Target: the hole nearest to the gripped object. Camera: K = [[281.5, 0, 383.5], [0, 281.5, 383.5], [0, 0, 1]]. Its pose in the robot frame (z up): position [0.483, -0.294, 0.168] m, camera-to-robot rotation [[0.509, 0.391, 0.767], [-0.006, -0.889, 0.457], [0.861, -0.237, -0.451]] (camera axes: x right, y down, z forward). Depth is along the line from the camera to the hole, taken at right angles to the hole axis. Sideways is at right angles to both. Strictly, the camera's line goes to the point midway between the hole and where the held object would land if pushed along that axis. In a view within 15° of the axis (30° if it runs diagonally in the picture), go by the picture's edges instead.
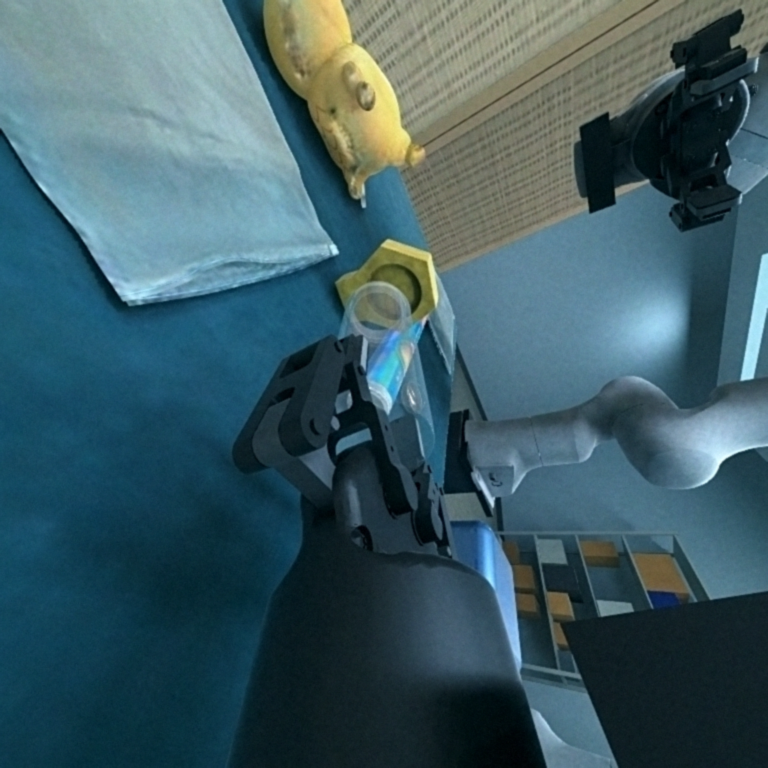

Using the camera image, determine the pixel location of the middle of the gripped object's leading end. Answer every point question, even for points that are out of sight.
(378, 307)
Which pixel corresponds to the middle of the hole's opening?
(393, 293)
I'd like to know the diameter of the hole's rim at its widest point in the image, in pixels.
58 px
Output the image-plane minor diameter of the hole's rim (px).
54 px
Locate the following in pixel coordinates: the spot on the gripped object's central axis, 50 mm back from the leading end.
(377, 328)
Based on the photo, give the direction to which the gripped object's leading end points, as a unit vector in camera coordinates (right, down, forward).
[-0.01, -0.61, 0.79]
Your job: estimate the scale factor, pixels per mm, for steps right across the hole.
1.0
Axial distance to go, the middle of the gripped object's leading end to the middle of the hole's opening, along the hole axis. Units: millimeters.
Hard to tell from this far: roughly 0 to 18 mm. A closer look would help.
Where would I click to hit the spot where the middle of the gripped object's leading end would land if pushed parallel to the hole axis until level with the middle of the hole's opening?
(379, 305)
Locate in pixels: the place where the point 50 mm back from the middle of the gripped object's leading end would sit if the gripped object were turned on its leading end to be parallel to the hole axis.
(364, 328)
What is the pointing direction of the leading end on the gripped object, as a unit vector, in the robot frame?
[0.37, 0.90, -0.22]
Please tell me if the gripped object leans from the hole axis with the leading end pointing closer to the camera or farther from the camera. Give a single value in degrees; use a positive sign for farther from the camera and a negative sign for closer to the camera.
8
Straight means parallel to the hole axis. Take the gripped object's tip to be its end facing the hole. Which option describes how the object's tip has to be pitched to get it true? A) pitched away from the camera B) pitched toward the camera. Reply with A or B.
B
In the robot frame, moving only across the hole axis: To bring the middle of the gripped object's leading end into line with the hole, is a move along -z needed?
no
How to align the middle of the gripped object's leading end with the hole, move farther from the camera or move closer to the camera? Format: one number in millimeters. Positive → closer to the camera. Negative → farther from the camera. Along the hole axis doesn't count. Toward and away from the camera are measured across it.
19.9
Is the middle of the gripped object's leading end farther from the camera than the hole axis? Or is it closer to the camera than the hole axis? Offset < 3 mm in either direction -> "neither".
farther
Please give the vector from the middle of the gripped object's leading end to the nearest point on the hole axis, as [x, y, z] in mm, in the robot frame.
[-5.2, 2.8, 19.9]
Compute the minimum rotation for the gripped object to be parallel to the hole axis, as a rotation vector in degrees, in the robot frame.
[11, -6, -6]
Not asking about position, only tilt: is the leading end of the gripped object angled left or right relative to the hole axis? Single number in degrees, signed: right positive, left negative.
-12
